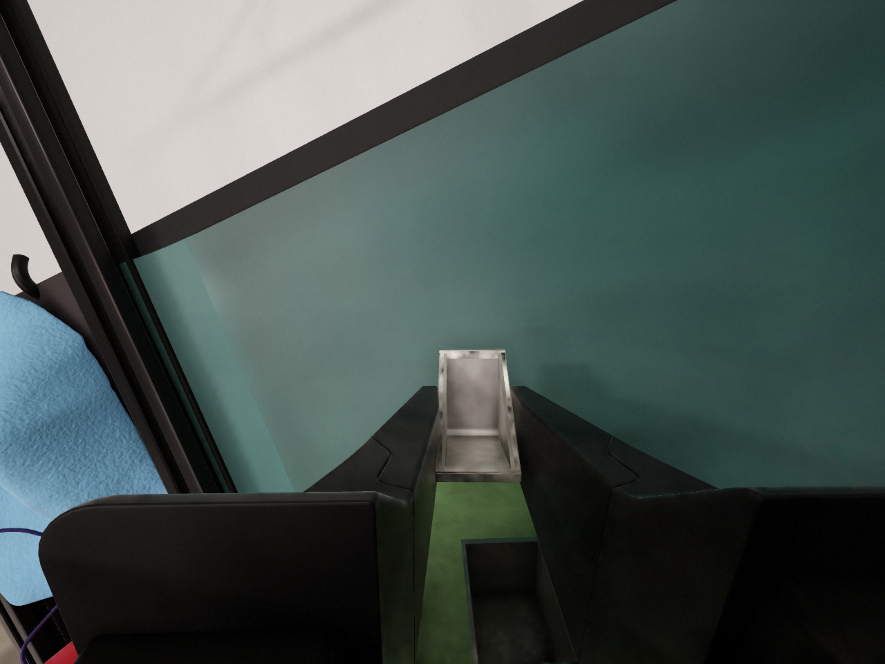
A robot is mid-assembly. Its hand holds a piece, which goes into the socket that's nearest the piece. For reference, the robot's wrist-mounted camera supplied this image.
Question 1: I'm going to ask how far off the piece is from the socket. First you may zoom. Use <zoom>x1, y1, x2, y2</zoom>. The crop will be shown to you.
<zoom>270, 190, 700, 620</zoom>
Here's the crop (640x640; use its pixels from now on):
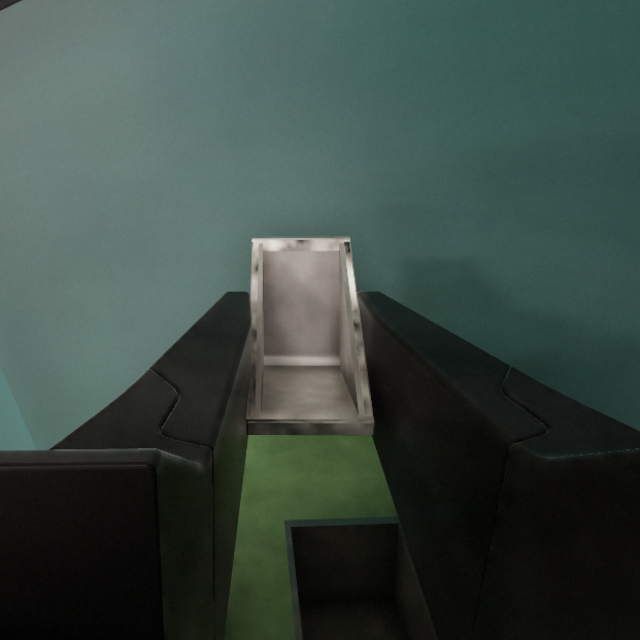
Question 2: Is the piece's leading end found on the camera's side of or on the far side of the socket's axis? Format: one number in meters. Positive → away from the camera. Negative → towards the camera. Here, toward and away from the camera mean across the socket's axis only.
0.015
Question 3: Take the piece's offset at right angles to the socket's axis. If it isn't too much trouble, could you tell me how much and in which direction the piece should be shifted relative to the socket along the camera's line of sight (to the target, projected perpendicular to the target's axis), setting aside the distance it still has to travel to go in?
15 mm toward the camera
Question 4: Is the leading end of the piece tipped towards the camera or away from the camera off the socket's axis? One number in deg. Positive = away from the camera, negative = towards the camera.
-12
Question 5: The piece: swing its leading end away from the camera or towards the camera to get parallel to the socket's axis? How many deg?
Away, 12 degrees
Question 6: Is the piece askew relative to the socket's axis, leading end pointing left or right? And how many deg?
Right, 1 degree
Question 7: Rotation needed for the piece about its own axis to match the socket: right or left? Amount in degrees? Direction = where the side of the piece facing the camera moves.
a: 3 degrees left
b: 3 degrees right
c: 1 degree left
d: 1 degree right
b
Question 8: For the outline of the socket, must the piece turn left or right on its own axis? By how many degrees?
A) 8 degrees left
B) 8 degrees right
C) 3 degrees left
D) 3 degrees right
D
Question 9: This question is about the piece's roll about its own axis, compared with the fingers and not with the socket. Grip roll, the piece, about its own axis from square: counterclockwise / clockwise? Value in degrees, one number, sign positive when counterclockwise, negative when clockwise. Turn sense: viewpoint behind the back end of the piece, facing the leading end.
-4
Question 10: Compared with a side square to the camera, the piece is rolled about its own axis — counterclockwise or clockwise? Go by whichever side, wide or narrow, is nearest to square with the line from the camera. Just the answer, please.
Counterclockwise
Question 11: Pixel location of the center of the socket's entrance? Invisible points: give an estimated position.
[361, 600]
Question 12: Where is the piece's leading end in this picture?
[305, 403]
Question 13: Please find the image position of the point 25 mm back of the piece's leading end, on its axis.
[304, 256]
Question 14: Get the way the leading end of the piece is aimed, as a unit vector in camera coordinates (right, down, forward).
[0.01, 1.00, 0.01]
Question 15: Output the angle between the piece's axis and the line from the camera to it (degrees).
72 degrees
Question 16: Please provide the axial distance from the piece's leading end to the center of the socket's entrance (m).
0.024 m
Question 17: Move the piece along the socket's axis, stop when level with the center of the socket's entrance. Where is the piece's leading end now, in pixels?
[305, 525]
